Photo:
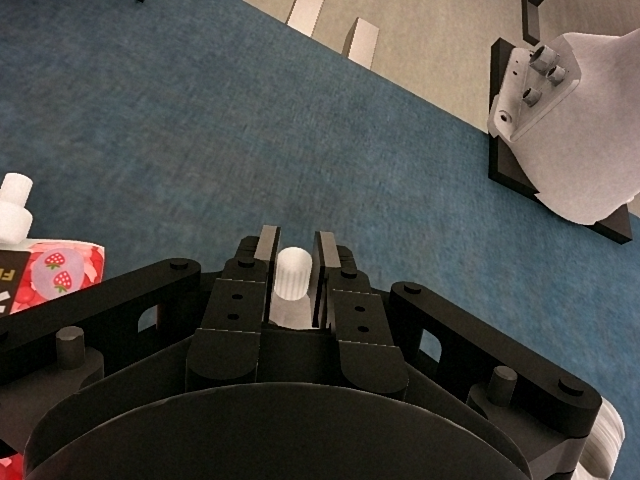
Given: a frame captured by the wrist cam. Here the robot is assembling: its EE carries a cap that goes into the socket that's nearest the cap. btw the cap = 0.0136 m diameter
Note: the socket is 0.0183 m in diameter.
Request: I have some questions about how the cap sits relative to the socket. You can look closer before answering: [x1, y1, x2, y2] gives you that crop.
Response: [210, 220, 360, 370]
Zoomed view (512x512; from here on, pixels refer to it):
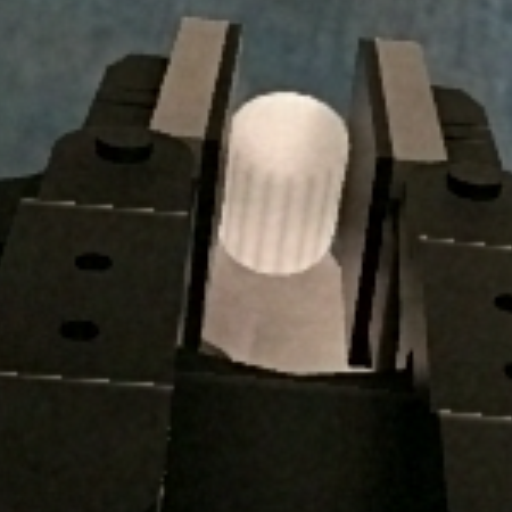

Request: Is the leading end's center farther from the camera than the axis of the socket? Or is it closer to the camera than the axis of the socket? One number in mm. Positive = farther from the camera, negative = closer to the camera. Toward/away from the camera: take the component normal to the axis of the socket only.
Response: -1.3

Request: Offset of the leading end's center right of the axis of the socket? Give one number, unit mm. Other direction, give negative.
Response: 9.3

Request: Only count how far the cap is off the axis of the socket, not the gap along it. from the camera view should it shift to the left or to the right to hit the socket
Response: to the left

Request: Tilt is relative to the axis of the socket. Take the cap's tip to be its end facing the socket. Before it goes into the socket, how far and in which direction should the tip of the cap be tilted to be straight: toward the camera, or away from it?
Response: 6.3° toward the camera

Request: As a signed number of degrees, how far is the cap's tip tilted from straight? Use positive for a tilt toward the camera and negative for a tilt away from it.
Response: -6.3°

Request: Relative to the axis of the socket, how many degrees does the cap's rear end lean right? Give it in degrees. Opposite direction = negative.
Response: -1.3
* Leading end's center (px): (274,236)
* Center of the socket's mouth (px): (182,327)
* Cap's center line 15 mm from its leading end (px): (287,149)
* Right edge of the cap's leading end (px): (330,243)
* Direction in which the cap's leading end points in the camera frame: [-0.14, 0.72, 0.68]
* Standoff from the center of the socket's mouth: 19.0 mm
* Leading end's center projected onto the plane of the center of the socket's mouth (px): (255,345)
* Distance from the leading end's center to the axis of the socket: 9.4 mm
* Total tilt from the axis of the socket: 6.4°
